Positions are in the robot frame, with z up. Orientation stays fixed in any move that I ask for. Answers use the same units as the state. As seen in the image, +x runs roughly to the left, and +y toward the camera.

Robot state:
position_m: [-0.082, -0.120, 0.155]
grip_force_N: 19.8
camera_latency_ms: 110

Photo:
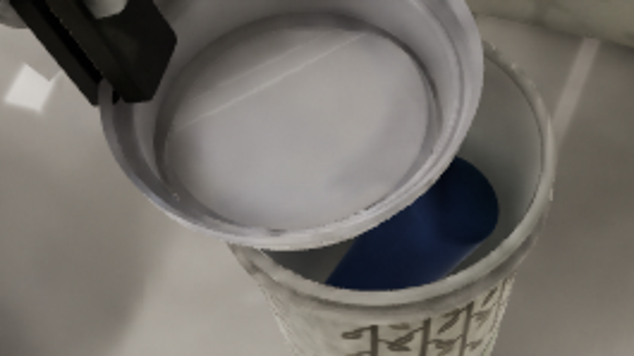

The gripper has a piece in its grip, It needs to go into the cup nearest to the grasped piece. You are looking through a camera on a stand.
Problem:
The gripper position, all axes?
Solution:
[-0.082, -0.120, 0.155]

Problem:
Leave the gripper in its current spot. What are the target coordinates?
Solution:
[-0.082, -0.120, 0.155]

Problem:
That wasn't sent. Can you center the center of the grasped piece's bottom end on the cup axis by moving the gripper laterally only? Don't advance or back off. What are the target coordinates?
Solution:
[-0.102, -0.119, 0.155]
